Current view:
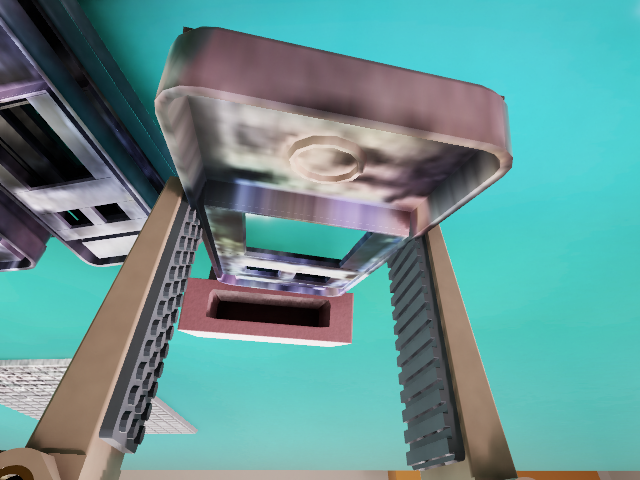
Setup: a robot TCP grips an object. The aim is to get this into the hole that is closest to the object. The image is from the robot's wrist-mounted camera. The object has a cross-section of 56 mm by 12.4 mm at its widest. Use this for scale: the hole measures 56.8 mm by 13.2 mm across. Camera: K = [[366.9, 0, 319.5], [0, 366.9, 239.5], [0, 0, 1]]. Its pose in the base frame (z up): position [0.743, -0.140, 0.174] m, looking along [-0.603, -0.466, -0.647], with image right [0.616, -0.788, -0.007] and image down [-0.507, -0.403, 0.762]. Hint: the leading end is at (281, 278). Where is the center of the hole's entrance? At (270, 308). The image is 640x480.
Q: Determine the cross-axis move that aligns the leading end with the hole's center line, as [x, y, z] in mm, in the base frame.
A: [-6.4, 0.6, 13.2]
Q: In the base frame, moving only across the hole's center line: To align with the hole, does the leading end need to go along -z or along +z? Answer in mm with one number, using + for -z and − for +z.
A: -13.2
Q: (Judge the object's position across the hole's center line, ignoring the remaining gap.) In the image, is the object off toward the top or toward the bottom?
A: Top
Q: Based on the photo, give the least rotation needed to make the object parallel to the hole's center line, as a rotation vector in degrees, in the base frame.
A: [0, -1, 1]
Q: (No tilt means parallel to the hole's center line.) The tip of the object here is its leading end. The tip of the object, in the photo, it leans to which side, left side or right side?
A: left
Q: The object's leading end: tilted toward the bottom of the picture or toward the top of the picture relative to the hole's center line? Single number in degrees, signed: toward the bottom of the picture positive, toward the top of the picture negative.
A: +1
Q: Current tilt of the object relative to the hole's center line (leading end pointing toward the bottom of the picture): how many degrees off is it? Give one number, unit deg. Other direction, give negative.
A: +1
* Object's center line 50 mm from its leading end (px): (293, 247)
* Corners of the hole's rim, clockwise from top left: (210, 288), (331, 300), (329, 328), (205, 317)
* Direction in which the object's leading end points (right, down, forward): [-0.18, 0.31, 0.93]
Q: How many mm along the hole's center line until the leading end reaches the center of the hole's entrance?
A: Hard to tell when looking along the axis: roughly 0 to 15 mm. A look from the side would settle it.
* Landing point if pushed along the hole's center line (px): (281, 279)
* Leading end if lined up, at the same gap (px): (270, 308)
